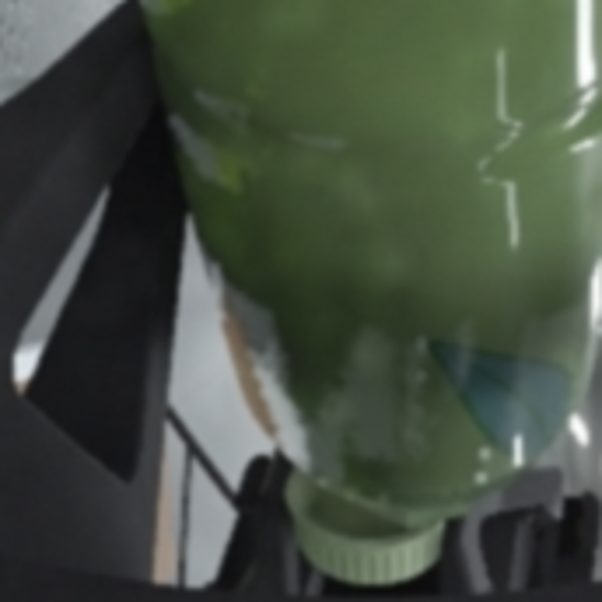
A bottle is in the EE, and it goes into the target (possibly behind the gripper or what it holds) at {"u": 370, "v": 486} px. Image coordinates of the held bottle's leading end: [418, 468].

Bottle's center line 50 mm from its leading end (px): [414, 335]
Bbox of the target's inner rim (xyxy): [296, 437, 445, 540]
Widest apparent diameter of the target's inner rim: 149 px
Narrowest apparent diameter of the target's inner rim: 102 px
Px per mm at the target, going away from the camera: 3.6
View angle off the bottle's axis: 25°
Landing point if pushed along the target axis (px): [419, 486]
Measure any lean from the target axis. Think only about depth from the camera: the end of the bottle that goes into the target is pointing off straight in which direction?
Away from the camera
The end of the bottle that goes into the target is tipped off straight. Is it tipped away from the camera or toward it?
away
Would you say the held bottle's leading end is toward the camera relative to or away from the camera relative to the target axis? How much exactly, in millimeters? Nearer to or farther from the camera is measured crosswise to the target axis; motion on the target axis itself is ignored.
Toward, 0.6 mm
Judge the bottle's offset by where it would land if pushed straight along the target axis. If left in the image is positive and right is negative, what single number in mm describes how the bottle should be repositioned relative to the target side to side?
+9.1 mm
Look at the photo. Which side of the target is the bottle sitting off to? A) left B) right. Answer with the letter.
B
